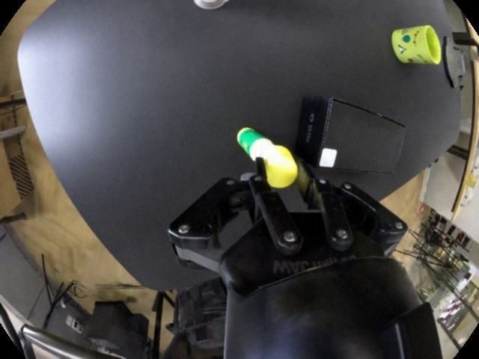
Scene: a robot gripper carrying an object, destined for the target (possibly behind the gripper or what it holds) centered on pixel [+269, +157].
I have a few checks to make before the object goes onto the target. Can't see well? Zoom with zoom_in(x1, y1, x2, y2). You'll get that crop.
zoom_in(220, 120, 320, 220)
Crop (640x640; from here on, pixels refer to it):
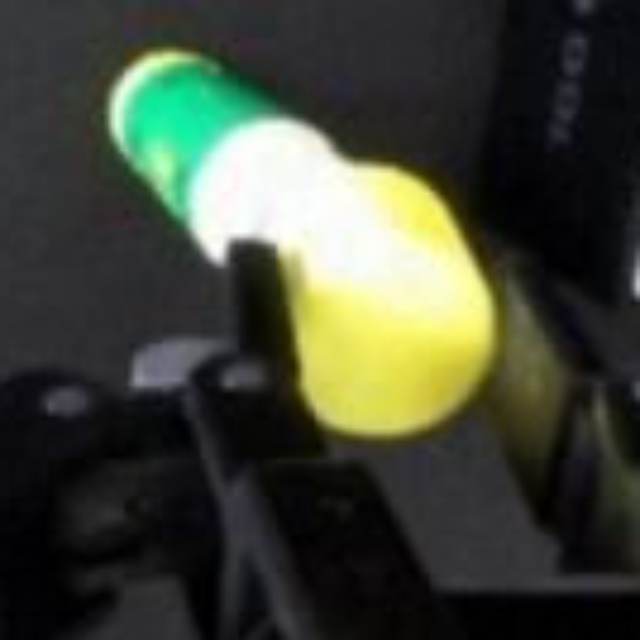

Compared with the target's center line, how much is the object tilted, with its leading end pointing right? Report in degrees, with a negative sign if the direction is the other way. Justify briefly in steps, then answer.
Leading end at (360, 258)
20 mm back along its center line: (380, 315)
If it were straight, that would be at (409, 301)
The difference has a component of 27.2 px left
At about 6.52 px/mm, that's 27.2 / 6.52 = 4.2 mm
Its tail end leans asin(4.2 / 20) = 12° that way, so its leading end points right
Answer: 12

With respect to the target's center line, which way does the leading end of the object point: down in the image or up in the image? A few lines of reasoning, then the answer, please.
Leading end at (360, 258)
20 mm back along its center line: (380, 315)
If it were straight, that would be at (409, 301)
The difference has a component of 14.0 px down in the image
At about 6.69 px/mm, that's 14.0 / 6.69 = 2.1 mm
Its tail end leans asin(2.1 / 20) = 6° that way, so its leading end points up in the image
Answer: up
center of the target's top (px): (315, 240)
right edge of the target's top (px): (387, 237)
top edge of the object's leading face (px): (368, 164)
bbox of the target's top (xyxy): [239, 165, 387, 313]
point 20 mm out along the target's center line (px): (358, 280)
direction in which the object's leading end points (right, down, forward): [0.03, -0.49, 0.87]
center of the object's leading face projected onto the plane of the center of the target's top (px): (343, 243)
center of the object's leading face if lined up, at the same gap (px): (331, 255)
